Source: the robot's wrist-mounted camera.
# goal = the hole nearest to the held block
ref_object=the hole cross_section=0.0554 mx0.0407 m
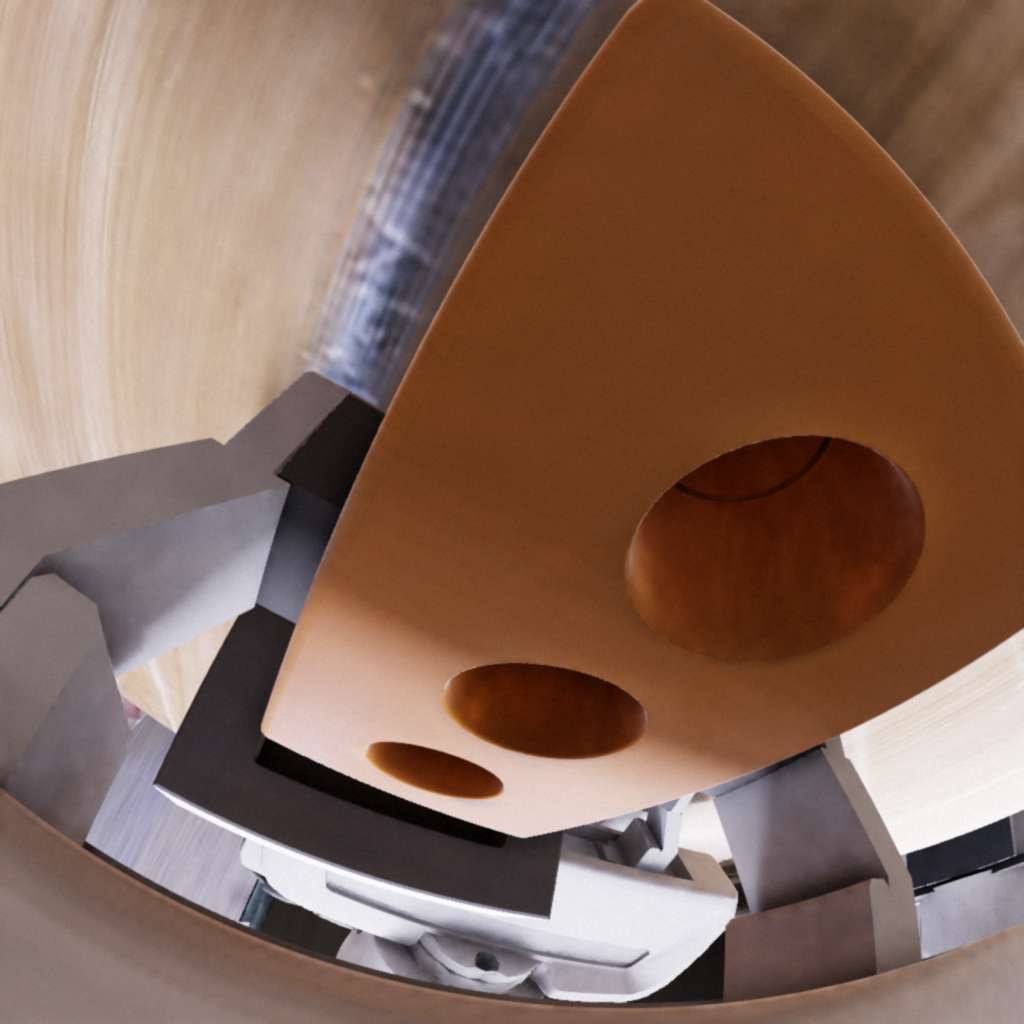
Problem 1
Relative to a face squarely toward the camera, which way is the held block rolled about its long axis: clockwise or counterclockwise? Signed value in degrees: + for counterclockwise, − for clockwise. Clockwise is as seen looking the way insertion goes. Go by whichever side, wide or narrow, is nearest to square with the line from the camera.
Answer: +29
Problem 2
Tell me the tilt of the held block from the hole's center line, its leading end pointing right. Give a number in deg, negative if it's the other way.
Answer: -5
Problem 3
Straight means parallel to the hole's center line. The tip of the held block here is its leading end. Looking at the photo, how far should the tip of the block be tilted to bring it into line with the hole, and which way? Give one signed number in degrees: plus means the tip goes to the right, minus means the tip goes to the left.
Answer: 5°
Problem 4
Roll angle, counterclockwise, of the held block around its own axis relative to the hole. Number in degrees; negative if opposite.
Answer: -1
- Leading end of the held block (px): [425, 707]
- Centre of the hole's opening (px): [406, 727]
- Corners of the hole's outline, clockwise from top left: [322, 603], [534, 690], [504, 849], [250, 761]
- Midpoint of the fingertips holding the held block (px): [579, 568]
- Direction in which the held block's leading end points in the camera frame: [-0.49, 0.59, 0.64]
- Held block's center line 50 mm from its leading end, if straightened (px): [544, 572]
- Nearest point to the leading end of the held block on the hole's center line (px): [424, 706]
